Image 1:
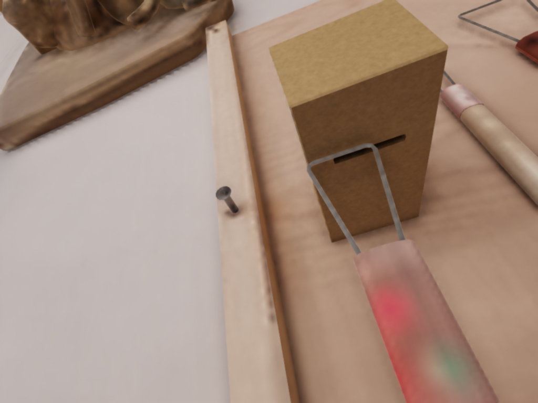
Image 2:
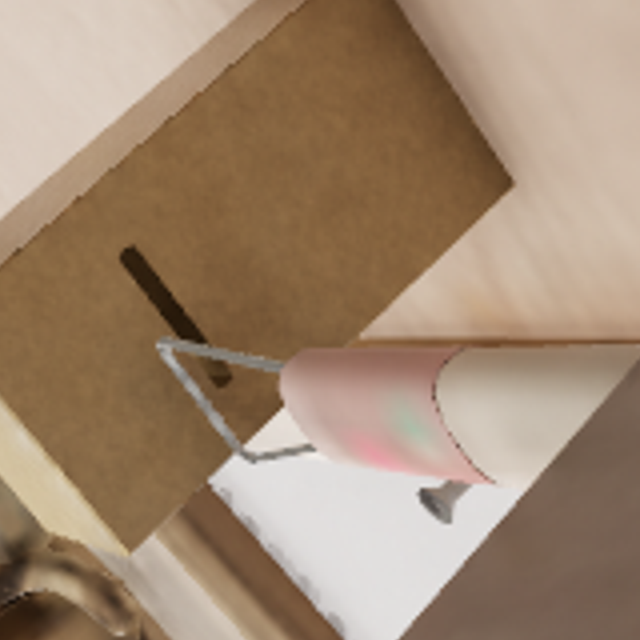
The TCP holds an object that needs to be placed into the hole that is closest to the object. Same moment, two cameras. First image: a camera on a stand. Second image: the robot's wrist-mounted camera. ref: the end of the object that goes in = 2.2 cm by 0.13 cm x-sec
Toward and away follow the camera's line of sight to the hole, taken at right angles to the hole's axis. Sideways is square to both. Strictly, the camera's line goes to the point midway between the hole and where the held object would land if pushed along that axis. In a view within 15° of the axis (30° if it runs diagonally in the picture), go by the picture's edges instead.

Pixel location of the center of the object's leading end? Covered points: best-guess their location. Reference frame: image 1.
(338, 152)
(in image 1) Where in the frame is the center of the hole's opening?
(369, 149)
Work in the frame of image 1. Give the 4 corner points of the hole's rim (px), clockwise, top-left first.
(332, 158), (406, 133), (405, 140), (333, 164)
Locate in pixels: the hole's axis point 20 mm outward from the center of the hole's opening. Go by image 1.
(395, 196)
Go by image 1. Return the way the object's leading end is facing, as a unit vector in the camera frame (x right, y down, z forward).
[-0.17, -0.78, 0.60]
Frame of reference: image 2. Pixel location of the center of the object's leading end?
(199, 400)
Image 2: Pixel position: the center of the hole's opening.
(177, 318)
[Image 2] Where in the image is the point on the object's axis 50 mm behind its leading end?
(396, 412)
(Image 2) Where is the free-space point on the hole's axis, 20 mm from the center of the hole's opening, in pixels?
(241, 315)
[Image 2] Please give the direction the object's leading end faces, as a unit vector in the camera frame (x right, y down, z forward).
[-0.41, -0.07, 0.91]
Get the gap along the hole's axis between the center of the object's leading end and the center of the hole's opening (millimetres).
1.9 mm
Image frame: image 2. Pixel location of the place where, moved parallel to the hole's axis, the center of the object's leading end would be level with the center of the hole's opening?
(194, 400)
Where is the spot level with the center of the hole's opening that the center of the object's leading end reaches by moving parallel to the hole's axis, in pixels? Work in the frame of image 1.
(336, 148)
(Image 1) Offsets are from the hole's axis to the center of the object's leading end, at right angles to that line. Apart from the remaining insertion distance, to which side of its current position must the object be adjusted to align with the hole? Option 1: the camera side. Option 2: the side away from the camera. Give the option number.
2
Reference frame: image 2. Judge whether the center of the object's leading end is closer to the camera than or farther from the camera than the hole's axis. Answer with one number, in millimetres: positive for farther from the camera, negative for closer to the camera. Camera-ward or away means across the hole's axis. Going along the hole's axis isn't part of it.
2.8
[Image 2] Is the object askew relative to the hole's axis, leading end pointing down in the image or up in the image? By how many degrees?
0°
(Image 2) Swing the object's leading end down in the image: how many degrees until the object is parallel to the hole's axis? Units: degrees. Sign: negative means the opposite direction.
0
